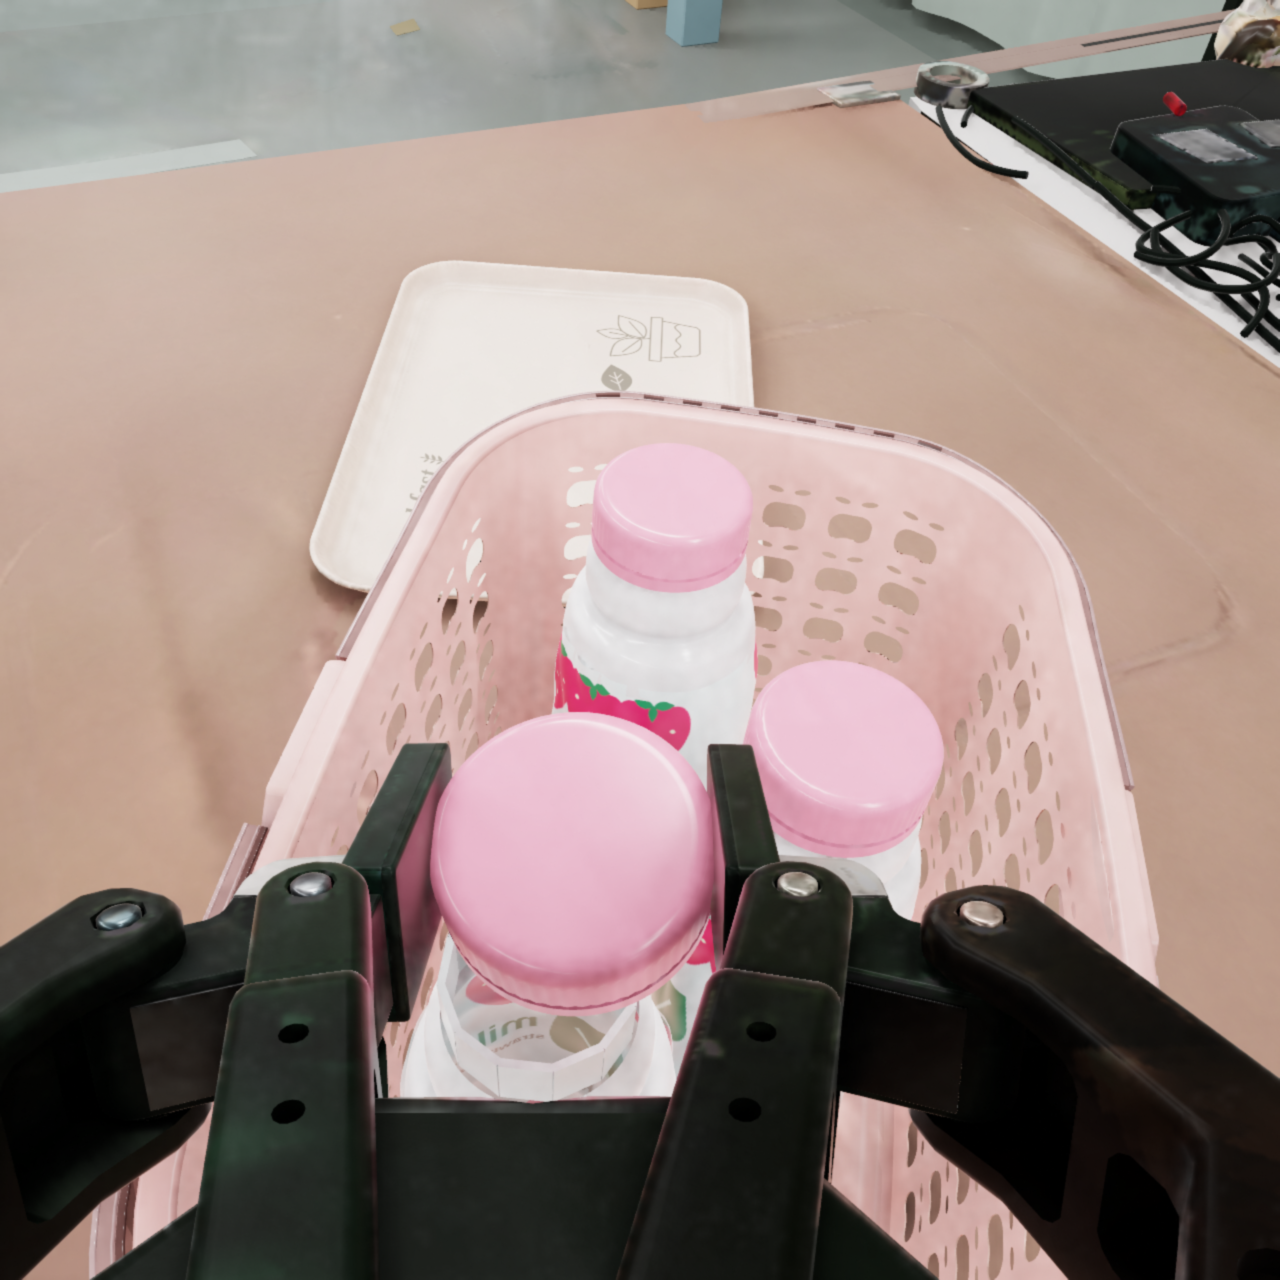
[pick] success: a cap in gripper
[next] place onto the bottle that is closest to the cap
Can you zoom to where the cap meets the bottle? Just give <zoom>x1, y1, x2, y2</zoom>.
<zoom>330, 610, 820, 1100</zoom>
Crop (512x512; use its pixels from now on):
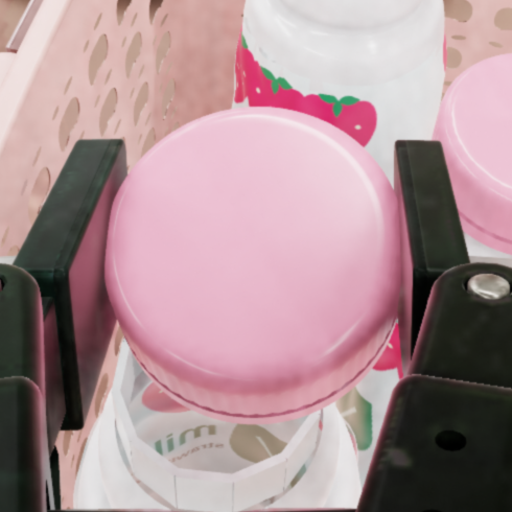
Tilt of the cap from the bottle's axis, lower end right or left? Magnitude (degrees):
3.9 degrees right
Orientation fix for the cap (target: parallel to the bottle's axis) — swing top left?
no
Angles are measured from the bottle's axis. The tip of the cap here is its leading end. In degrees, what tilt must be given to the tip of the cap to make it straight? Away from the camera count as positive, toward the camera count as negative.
-9.9°
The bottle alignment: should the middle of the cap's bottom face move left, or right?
left
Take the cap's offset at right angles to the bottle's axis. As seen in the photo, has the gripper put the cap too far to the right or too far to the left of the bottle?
It has put it too far to the right.
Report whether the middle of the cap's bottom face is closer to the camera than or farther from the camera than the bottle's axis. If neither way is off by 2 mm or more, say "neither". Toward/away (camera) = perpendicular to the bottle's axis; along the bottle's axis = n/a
neither
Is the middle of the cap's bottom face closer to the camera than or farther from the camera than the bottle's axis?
closer
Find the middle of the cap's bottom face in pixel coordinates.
(259, 278)
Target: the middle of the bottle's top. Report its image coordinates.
(219, 376)
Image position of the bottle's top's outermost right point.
(325, 375)
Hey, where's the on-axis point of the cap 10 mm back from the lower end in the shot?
(256, 251)
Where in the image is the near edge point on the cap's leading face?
(261, 424)
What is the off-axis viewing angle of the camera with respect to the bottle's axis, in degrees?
25.9
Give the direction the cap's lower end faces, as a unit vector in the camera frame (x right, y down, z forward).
[0.00, 0.54, 0.84]
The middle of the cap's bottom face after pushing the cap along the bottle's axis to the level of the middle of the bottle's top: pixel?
(256, 381)
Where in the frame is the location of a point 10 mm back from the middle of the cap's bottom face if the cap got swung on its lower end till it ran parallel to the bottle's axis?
(261, 240)
